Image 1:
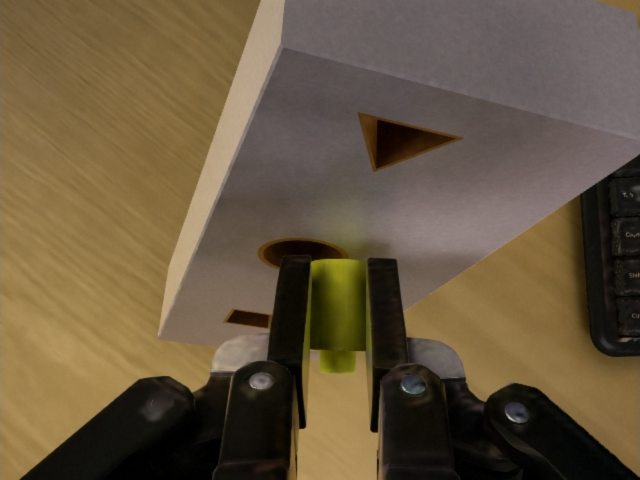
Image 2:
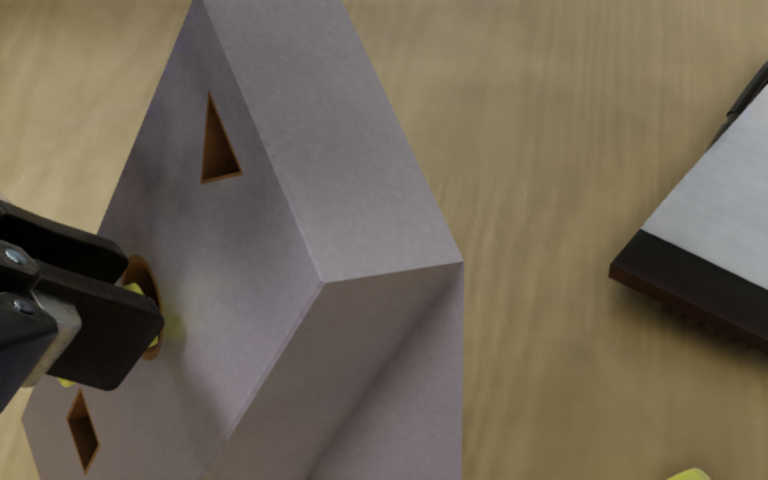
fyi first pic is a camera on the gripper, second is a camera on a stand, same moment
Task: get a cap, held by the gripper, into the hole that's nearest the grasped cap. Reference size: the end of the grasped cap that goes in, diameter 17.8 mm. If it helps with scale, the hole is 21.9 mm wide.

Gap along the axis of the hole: 4.3 mm
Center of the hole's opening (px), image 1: (303, 257)
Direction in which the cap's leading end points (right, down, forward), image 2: [0.87, -0.33, 0.36]
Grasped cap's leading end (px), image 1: (339, 263)
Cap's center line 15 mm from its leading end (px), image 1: (338, 321)
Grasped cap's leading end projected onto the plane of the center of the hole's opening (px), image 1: (340, 247)
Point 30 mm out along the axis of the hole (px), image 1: (295, 366)
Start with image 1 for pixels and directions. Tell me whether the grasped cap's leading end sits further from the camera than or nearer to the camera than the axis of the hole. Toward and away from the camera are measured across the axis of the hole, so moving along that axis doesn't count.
Nearer
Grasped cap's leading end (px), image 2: (144, 313)
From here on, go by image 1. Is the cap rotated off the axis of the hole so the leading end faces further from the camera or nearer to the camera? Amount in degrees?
14° nearer
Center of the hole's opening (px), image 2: (141, 307)
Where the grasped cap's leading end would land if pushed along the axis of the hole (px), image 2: (162, 310)
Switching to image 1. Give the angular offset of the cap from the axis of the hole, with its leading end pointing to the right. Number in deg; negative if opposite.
-2
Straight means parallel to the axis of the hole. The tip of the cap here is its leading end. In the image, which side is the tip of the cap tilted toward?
Left
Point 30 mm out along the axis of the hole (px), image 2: (16, 327)
